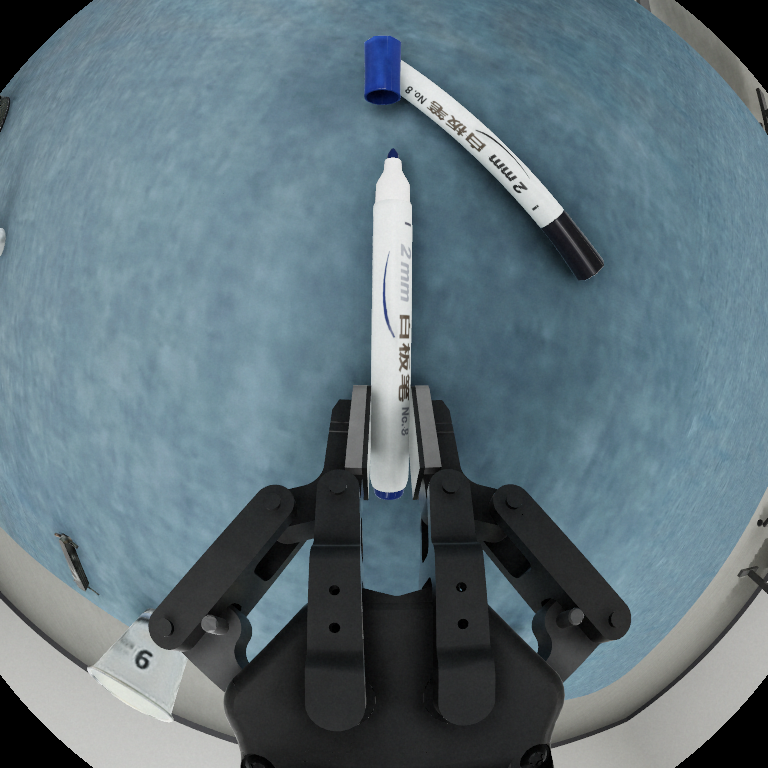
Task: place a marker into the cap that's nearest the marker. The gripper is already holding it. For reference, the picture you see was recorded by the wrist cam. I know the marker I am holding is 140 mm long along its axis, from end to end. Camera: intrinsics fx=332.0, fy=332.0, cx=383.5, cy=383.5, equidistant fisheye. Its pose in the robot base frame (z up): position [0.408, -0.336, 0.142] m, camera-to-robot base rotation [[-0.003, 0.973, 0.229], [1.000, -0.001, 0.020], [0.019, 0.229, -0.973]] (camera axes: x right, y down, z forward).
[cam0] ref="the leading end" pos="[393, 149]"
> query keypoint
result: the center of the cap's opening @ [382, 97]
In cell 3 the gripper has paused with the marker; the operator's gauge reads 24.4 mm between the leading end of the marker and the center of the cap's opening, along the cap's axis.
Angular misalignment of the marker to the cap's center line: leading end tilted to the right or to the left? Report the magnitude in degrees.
0.3° right
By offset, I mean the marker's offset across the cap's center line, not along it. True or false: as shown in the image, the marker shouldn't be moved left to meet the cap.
False
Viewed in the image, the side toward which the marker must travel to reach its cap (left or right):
Left
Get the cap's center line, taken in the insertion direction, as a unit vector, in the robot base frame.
[-0.99, 0.00, 0.11]
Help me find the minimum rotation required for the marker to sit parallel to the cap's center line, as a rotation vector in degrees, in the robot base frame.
[0, 10, 1]
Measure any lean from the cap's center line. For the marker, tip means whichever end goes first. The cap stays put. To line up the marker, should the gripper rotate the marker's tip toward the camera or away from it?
Rotate the tip 10.0° toward the camera.
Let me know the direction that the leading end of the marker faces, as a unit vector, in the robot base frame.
[-1.00, 0.01, -0.07]
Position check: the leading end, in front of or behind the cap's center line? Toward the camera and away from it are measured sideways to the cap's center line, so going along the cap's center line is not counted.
Behind
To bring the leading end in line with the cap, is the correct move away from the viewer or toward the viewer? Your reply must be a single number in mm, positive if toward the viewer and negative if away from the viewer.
2
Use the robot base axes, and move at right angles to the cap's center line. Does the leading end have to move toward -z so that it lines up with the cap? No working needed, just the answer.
No
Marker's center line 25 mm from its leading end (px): [392, 203]
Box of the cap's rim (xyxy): [366, 90, 398, 104]
